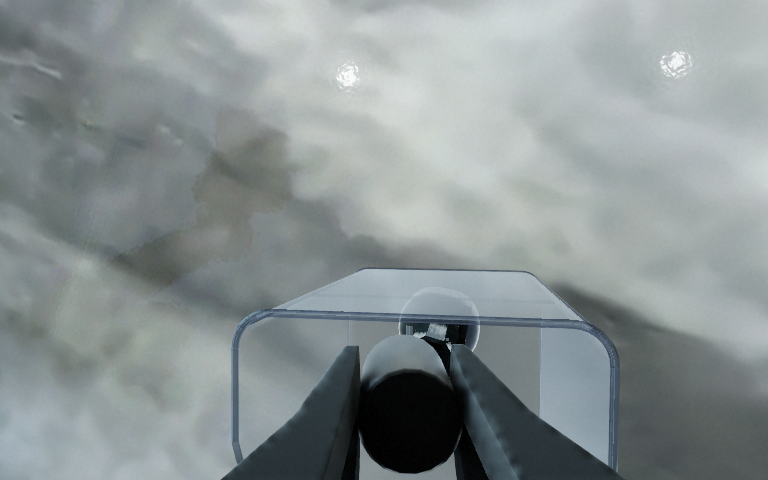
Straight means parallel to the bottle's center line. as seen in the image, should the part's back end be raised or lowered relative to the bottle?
it should be lowered.
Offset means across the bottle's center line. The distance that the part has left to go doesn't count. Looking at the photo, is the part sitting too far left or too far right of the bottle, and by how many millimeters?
Too far left, 4.0 mm
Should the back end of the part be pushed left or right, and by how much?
Left, 9°
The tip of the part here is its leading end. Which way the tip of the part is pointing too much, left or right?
It points too much to the left.
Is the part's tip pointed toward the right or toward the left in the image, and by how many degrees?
Toward the left, 9°
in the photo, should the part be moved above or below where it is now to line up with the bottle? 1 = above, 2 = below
2
